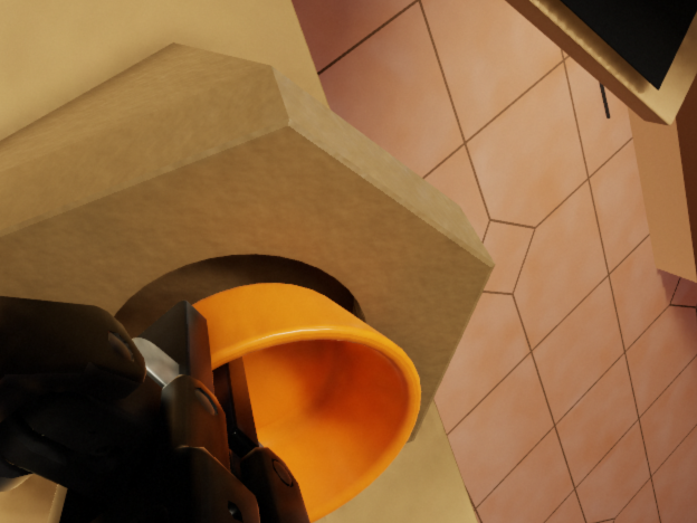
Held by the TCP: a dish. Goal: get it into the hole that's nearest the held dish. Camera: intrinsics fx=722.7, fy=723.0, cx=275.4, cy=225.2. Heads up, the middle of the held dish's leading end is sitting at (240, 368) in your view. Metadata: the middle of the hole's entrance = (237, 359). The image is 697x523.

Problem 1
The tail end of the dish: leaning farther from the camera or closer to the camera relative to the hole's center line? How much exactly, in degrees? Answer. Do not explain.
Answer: 1° farther

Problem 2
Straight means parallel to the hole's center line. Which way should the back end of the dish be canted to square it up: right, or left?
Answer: It should be canted left.

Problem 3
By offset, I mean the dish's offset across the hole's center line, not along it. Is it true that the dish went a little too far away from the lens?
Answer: No

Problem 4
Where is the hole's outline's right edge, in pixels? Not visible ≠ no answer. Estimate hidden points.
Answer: (368, 337)

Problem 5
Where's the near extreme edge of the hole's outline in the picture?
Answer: (221, 256)

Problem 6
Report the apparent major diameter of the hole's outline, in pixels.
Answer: 271

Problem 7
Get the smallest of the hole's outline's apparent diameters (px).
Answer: 185

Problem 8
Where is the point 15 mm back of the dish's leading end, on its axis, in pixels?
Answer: (258, 411)

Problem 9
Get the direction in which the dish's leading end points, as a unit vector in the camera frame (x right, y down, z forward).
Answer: [-0.33, -0.57, 0.75]

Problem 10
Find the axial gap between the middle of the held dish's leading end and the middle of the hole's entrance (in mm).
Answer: 6

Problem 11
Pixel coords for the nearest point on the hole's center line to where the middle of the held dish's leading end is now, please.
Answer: (239, 376)

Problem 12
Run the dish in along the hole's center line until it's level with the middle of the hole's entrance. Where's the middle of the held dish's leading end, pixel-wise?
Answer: (238, 350)
